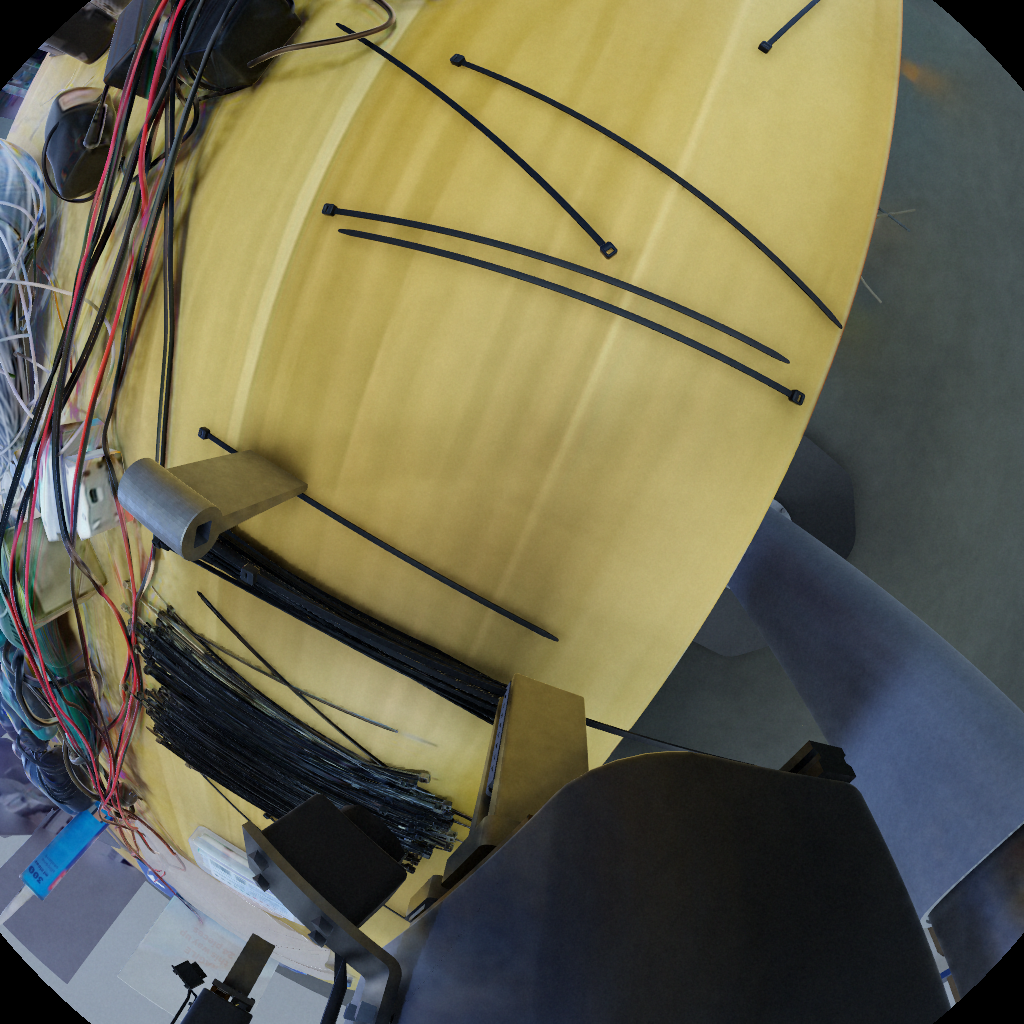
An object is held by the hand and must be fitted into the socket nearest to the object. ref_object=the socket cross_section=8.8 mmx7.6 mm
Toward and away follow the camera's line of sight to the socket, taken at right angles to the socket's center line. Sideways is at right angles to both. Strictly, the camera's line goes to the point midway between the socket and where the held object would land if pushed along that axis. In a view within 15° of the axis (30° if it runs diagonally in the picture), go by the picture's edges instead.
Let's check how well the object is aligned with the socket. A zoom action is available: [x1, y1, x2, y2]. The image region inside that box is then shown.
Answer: [170, 490, 320, 640]
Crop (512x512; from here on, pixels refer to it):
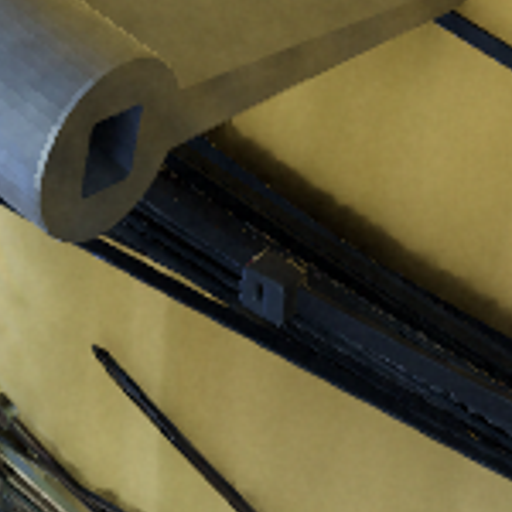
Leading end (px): (251, 275)
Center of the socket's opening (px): (111, 151)
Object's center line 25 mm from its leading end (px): (466, 392)
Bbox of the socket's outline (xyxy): [79, 102, 143, 201]
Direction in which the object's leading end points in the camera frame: [-0.92, -0.40, -0.03]
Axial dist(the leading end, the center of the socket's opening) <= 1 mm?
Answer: No
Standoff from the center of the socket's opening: 17.8 mm
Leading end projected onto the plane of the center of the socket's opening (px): (123, 182)
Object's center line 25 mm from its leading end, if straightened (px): (456, 412)
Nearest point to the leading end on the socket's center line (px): (241, 245)
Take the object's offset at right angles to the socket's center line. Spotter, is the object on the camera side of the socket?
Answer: No
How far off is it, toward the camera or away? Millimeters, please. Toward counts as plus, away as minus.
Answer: -5.3 mm
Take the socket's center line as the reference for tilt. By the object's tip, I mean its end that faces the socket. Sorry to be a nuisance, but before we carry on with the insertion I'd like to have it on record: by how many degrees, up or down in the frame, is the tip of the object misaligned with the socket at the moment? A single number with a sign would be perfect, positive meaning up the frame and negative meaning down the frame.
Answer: -5°
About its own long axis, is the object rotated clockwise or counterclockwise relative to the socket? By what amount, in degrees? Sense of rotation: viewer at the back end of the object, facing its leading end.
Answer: Unclear from this view: probably between 13 degrees clockwise and 17 degrees counterclockwise. I'd look again from closer, or from another side.
